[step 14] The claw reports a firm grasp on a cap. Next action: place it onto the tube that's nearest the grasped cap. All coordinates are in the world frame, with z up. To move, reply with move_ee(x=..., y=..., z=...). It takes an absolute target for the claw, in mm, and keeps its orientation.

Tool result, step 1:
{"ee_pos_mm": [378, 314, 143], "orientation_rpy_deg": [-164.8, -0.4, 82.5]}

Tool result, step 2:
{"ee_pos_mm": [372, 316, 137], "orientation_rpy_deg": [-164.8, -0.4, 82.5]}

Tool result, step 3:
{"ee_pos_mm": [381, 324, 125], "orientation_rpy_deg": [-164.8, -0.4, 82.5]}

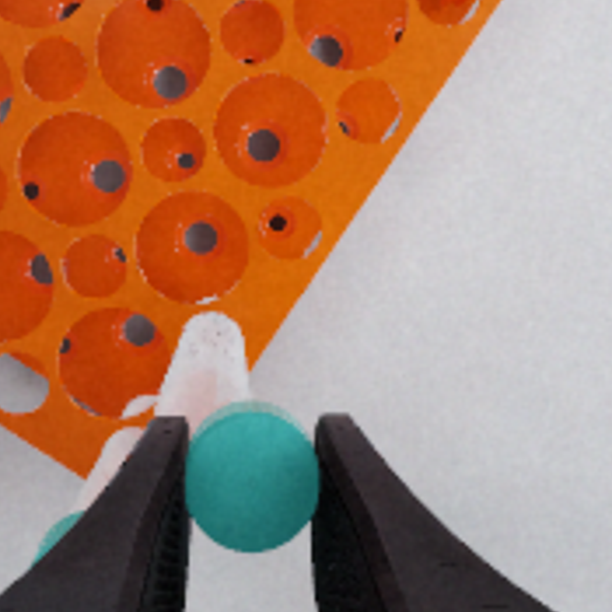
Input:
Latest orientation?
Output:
[-164.8, -0.4, 82.5]
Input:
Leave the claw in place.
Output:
move_ee(x=381, y=324, z=125)
